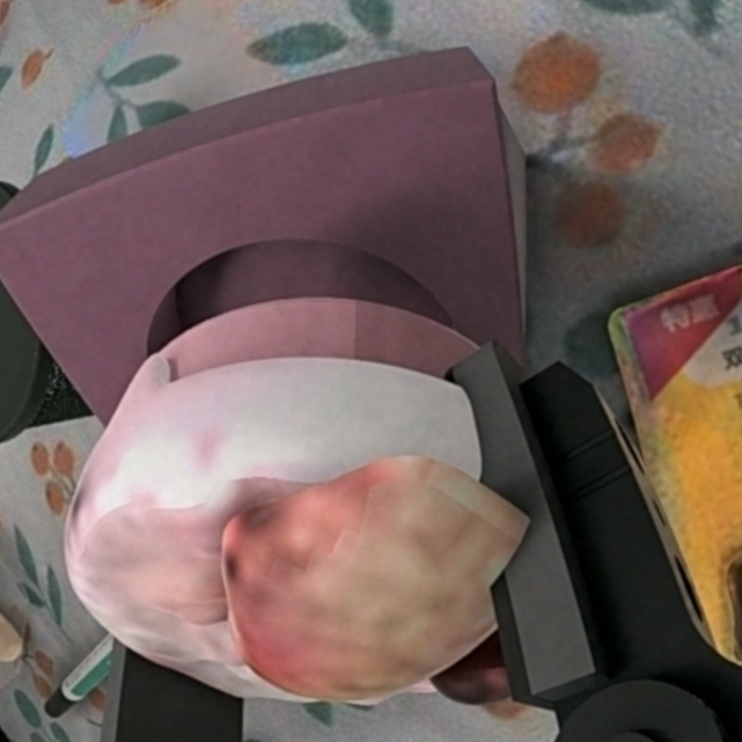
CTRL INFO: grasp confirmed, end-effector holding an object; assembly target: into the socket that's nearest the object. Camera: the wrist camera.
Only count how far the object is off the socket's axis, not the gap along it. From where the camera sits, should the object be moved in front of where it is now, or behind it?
behind
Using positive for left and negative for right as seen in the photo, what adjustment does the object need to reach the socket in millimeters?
+5.9 mm
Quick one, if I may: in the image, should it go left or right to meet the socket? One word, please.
left
